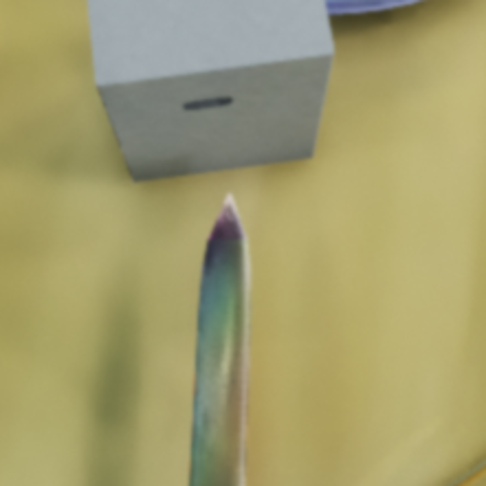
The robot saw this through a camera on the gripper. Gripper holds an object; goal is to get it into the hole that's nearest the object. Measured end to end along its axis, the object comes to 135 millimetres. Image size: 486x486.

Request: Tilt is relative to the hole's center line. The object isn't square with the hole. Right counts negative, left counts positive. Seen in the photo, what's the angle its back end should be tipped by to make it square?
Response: -10°
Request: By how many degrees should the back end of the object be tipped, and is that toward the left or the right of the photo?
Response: 10°, toward the right.
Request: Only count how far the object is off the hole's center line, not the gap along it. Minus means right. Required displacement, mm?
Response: 2.9 mm
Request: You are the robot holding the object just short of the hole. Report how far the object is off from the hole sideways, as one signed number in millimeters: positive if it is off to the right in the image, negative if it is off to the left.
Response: +2.9 mm
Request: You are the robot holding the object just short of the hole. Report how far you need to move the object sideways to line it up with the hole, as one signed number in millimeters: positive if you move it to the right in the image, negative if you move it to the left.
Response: -2.9 mm
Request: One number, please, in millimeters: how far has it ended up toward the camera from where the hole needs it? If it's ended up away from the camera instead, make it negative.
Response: -3.8 mm
